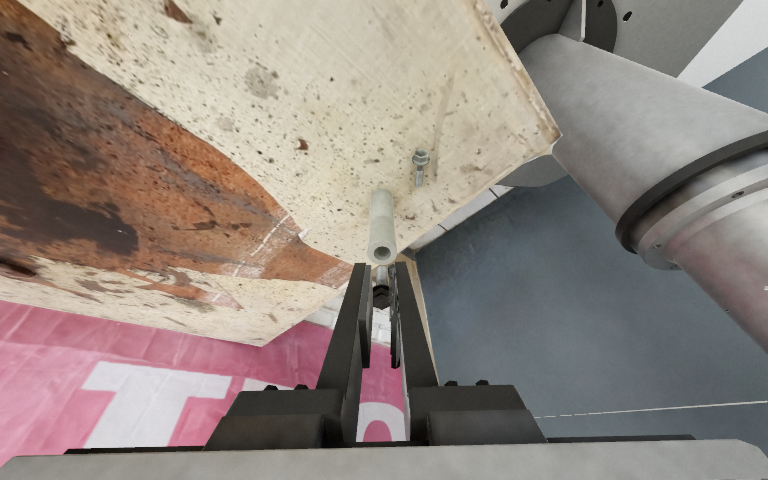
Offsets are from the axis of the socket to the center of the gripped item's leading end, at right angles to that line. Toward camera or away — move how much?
2.9 mm toward the camera.

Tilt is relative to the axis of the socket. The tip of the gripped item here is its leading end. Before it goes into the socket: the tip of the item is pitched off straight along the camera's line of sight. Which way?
Away from the lens

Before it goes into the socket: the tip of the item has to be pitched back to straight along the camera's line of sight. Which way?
Toward the lens
